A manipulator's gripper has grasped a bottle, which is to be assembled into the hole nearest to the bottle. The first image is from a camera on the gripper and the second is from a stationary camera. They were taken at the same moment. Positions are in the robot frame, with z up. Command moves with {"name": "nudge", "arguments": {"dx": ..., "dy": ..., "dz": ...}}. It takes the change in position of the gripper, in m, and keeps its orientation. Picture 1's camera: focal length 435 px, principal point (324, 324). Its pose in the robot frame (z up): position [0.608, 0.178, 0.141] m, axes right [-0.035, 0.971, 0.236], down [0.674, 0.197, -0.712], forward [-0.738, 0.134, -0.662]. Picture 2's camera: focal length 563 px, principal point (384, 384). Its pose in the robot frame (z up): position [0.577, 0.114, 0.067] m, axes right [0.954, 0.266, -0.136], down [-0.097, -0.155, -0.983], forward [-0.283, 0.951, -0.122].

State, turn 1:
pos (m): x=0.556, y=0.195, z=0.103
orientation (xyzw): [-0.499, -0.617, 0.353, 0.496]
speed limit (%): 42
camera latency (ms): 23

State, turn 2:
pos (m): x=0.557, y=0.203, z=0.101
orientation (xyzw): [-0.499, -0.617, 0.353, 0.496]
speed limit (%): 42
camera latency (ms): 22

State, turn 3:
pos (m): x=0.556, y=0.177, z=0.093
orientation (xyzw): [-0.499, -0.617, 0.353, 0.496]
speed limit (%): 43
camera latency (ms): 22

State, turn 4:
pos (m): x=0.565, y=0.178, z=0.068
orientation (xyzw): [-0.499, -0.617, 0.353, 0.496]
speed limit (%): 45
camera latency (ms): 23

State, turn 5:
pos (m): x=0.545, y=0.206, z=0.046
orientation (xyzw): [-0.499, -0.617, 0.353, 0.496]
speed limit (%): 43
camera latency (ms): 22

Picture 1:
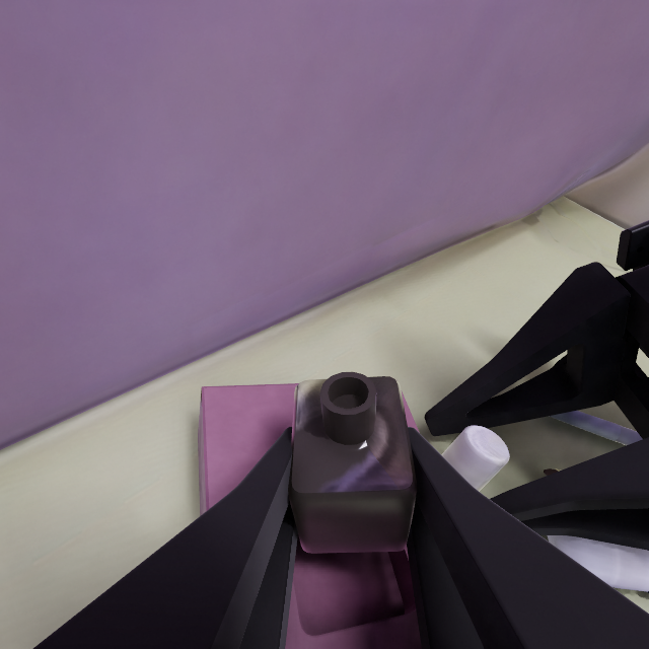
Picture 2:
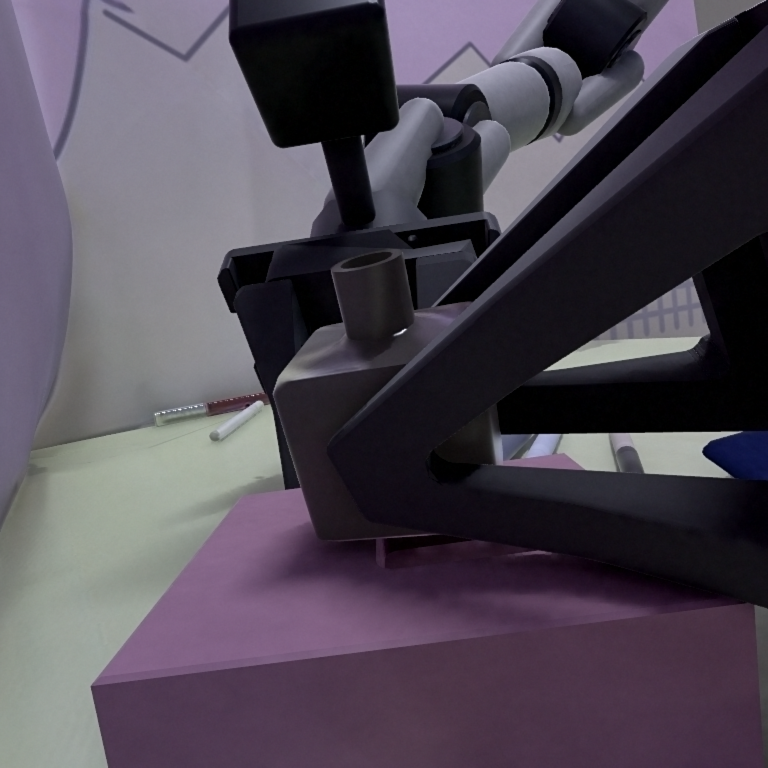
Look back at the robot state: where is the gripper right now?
x=0.545, y=0.206, z=0.046

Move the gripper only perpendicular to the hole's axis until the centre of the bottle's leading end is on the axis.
{"name": "nudge", "arguments": {"dx": 0.011, "dy": 0.000, "dz": 0.000}}

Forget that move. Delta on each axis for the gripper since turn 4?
x=-0.020, y=0.028, z=-0.022
